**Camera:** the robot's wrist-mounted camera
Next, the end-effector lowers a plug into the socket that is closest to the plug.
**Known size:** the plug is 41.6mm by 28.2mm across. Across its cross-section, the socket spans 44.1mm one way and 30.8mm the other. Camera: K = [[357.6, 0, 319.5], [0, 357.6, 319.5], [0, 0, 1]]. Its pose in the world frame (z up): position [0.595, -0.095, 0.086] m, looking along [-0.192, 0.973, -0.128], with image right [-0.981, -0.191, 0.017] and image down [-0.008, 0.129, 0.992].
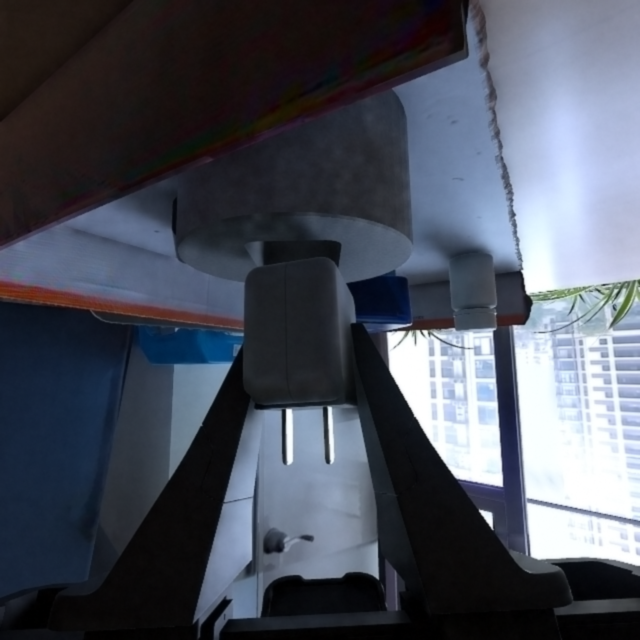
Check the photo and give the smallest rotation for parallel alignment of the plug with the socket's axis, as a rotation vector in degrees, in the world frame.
[-9, 0, 0]
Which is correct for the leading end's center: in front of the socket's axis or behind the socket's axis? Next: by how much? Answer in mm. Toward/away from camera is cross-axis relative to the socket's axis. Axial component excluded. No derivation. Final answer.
In front, 7 mm
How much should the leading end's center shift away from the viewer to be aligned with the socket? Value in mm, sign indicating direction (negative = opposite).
7
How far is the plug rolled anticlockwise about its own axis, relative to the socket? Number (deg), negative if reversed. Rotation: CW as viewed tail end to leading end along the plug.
14
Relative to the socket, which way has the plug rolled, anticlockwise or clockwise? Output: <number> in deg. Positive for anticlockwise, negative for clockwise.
14
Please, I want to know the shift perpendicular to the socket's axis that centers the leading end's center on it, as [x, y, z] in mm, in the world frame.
[1.7, 7.5, 0.0]
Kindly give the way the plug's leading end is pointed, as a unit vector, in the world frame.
[0.00, 0.15, -0.99]
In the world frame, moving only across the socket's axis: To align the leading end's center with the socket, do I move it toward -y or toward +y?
+y
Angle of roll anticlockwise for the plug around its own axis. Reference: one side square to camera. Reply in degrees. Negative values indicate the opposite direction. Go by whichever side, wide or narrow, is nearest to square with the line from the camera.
16
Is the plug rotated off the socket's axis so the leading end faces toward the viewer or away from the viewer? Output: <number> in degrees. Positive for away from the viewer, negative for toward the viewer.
9
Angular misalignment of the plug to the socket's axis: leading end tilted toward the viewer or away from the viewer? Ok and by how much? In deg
Away, 9°
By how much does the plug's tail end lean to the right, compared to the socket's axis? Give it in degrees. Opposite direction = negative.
1
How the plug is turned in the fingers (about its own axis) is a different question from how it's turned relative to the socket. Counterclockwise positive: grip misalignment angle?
+15°
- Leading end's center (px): (305, 279)
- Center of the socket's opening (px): (297, 261)
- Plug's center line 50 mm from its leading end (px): (310, 432)
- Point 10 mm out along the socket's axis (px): (297, 288)
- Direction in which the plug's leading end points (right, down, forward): [-0.04, -0.96, 0.28]
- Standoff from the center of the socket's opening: 8 mm
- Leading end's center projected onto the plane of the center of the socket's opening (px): (304, 255)
